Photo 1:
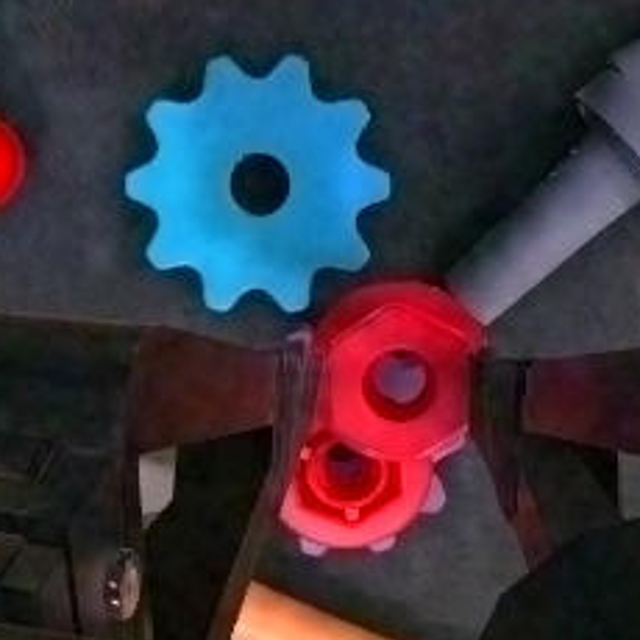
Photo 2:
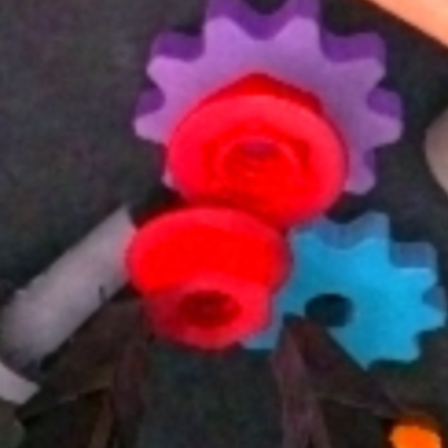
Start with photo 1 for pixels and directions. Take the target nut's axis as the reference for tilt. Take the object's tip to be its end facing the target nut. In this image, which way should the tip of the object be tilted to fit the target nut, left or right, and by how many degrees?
Left, 5 degrees
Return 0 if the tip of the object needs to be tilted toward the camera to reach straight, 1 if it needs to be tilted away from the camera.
0
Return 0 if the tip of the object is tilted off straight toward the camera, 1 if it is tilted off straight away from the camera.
1
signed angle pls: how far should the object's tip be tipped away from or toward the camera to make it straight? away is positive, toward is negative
-5°
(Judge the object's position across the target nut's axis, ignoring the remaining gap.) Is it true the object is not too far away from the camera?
Yes
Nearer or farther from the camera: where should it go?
farther
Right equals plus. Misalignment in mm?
14 mm
